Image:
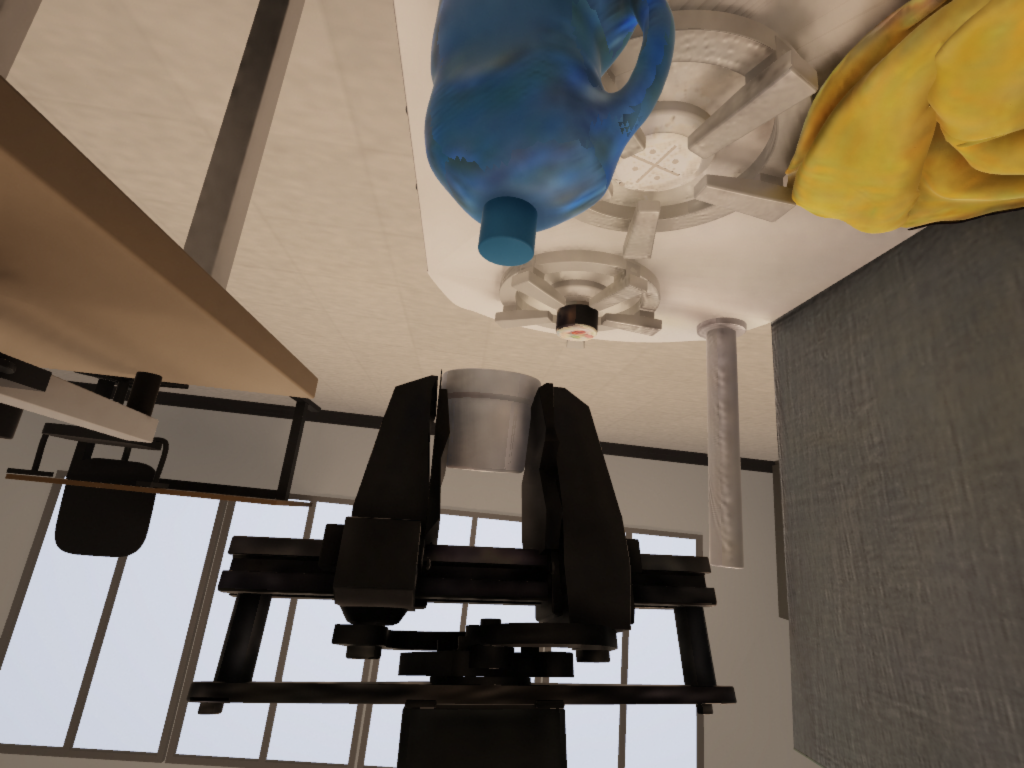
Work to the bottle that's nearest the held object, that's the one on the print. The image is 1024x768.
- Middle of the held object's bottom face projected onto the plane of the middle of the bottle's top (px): [505, 256]
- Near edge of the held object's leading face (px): [493, 368]
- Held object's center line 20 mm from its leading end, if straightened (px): [483, 455]
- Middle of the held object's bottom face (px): [492, 378]
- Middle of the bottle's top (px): [505, 252]

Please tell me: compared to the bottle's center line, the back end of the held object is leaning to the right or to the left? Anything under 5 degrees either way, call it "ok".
ok

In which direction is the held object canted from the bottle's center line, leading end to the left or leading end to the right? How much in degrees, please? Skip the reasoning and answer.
Left, 1.4 degrees

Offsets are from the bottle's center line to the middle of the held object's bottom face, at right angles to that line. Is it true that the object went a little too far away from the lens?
Yes

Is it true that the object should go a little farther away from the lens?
No

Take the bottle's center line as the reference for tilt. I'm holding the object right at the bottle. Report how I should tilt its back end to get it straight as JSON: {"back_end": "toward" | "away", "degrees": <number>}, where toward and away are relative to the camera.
{"back_end": "toward", "degrees": 5.1}

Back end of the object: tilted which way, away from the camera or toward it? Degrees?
Away from the camera, 5.1°
